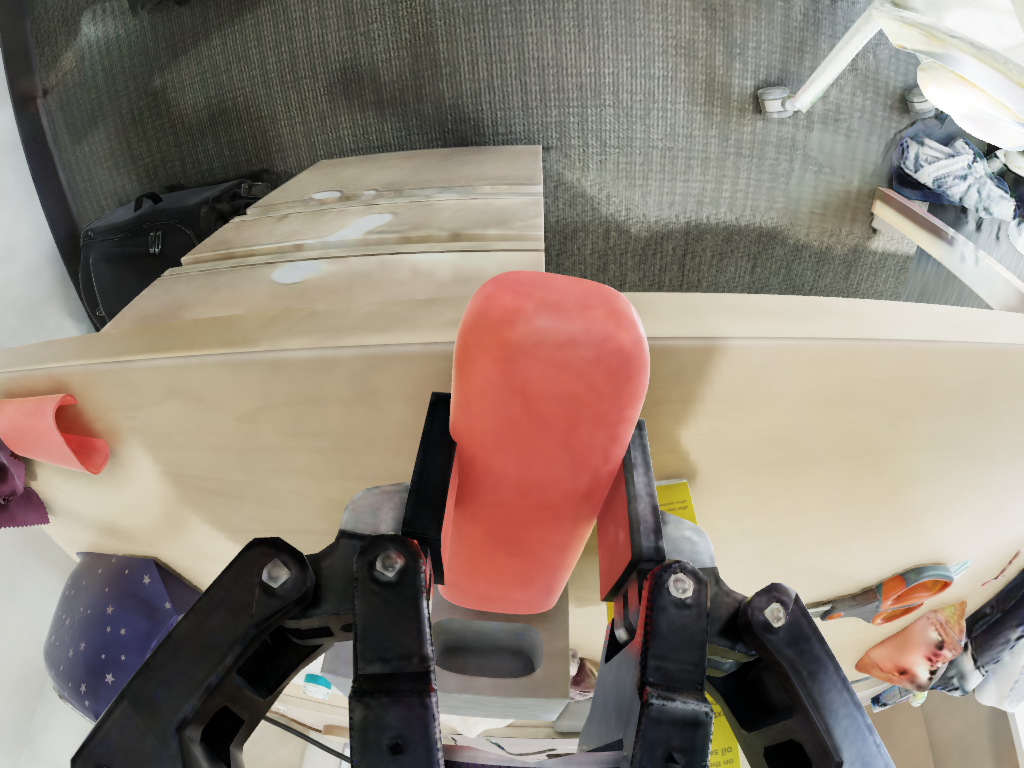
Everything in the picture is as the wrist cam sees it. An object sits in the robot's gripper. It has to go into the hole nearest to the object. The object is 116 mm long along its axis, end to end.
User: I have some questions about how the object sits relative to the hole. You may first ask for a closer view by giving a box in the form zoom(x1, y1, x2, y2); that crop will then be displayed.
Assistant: zoom(240, 80, 860, 700)
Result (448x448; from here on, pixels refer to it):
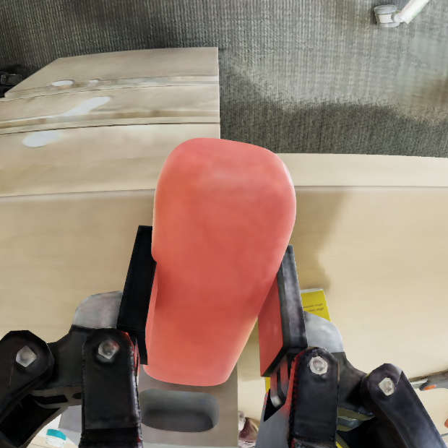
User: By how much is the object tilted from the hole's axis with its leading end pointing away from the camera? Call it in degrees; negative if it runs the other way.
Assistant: 3.1
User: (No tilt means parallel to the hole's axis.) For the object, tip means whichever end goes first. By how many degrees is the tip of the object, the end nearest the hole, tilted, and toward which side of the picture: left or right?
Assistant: 4.3° to the left
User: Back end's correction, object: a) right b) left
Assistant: b
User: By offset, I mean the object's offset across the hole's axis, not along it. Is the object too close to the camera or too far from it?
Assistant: Too far
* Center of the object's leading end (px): x=186, y=364
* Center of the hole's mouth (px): x=176, y=410
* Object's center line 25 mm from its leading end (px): x=192, y=341
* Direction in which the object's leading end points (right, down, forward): [-0.12, 0.73, 0.67]
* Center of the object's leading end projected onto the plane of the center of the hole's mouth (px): x=185, y=379
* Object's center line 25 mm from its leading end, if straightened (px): x=188, y=338
